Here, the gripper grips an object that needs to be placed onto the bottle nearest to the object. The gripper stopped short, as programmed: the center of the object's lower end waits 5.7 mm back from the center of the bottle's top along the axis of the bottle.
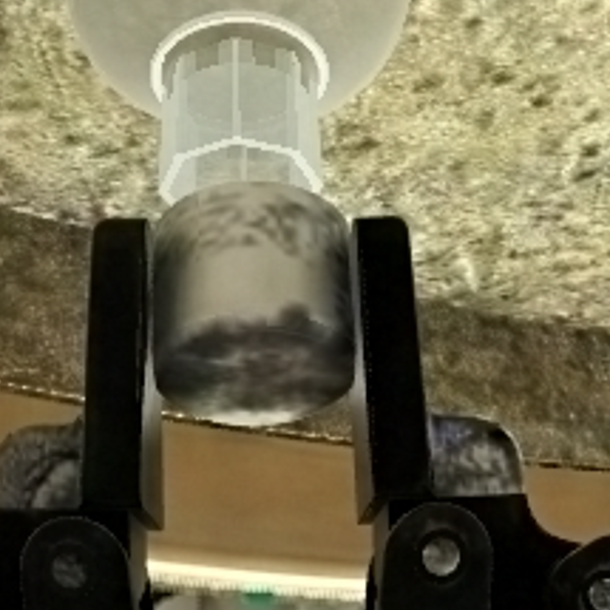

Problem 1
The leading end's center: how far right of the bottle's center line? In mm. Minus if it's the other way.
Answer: +1.6
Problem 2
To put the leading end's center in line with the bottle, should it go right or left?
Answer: Left
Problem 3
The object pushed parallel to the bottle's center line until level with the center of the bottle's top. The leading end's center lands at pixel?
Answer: (251, 214)
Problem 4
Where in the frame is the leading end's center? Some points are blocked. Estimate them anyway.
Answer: (251, 247)
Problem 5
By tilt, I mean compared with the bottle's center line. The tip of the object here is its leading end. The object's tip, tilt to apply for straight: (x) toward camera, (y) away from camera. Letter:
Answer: x
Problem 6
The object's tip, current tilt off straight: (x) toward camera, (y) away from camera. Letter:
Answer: y
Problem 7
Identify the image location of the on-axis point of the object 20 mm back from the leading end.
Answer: (254, 367)
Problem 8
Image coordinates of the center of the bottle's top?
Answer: (240, 189)
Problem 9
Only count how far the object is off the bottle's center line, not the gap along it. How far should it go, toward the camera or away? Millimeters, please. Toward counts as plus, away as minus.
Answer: +6.0 mm
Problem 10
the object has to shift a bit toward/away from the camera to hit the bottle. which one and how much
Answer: toward, 6.0 mm
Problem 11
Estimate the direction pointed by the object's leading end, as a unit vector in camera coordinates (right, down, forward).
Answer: [-0.02, -0.70, 0.72]
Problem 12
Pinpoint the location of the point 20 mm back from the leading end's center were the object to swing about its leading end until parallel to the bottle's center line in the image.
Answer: (253, 372)
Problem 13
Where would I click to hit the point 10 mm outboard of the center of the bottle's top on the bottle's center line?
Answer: (240, 248)
